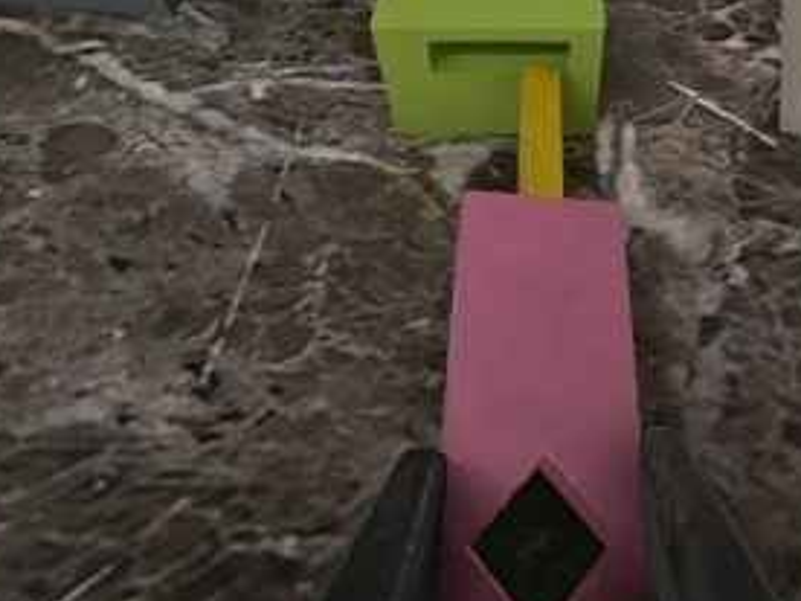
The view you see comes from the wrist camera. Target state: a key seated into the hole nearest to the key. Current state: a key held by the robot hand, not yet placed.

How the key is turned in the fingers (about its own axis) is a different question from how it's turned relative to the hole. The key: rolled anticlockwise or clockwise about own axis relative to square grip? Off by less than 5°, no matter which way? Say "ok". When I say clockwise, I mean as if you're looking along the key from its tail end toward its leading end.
Clockwise
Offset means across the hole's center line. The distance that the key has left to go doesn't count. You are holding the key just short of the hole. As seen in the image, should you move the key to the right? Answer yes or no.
No
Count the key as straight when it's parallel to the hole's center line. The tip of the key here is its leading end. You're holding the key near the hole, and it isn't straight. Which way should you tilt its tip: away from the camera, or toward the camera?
away
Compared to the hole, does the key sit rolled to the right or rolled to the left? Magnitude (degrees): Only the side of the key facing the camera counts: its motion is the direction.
11° right
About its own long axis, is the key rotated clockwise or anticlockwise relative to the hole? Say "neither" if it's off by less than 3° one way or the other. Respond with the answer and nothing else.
Clockwise
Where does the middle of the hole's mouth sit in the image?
(500, 57)
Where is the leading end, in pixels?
(539, 69)
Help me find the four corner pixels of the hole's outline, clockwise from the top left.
(426, 41), (571, 41), (570, 72), (432, 72)
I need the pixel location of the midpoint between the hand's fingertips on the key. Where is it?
(539, 476)
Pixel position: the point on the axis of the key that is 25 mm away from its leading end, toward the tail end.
(540, 176)
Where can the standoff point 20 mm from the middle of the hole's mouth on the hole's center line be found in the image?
(495, 133)
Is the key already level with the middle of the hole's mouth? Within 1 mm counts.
Yes
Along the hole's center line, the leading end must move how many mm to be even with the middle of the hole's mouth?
0.8 mm
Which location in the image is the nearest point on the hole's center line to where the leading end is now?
(500, 60)
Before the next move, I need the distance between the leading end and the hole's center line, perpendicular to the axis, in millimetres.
8.5
